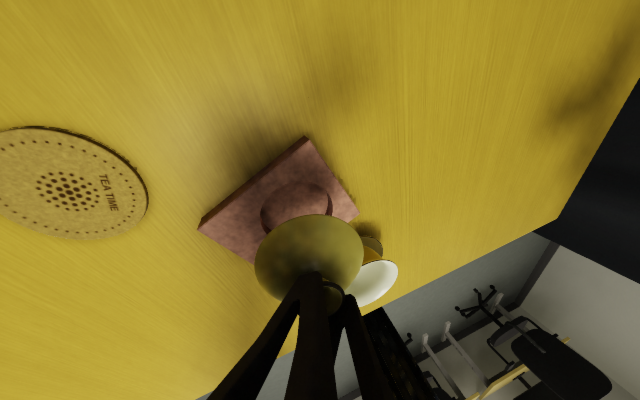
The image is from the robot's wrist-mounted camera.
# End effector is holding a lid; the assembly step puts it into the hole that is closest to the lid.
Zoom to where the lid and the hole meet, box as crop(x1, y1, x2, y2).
crop(160, 100, 370, 310)
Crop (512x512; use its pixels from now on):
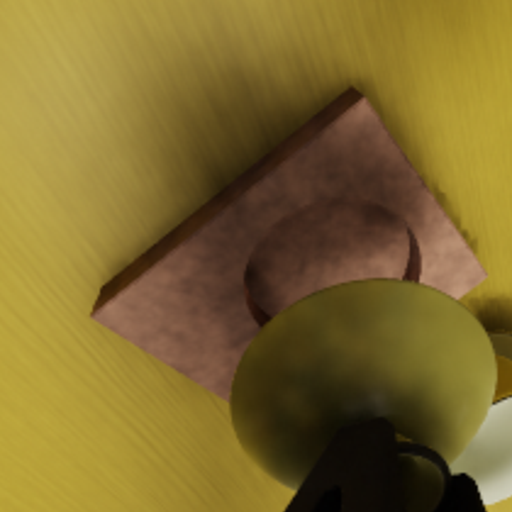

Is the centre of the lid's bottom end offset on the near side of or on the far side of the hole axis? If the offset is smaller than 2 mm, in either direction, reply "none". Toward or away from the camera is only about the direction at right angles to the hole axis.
near side

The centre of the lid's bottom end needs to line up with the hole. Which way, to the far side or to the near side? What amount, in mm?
far side, 12.2 mm

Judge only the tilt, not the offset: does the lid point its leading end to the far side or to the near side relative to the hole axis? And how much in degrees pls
far side, 8°

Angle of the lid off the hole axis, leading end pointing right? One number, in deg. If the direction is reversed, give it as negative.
5

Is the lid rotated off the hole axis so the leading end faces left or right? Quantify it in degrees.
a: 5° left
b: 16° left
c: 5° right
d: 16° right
c

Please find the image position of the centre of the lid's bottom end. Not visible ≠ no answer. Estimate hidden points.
(369, 395)

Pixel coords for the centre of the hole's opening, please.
(337, 281)

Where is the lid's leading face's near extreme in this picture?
(329, 284)

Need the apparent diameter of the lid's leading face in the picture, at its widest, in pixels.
269 px

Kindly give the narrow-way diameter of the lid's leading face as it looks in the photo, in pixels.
210 px

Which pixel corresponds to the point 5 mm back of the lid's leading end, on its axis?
(372, 408)

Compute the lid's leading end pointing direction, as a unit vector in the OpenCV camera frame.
[-0.19, -0.37, 0.91]

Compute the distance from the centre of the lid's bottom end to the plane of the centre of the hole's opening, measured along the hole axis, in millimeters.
77.3 mm

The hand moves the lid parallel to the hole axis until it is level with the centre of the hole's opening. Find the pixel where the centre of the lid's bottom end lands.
(321, 261)

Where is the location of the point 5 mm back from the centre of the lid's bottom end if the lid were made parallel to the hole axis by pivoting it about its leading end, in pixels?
(374, 409)

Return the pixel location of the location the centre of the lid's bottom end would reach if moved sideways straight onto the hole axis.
(390, 417)
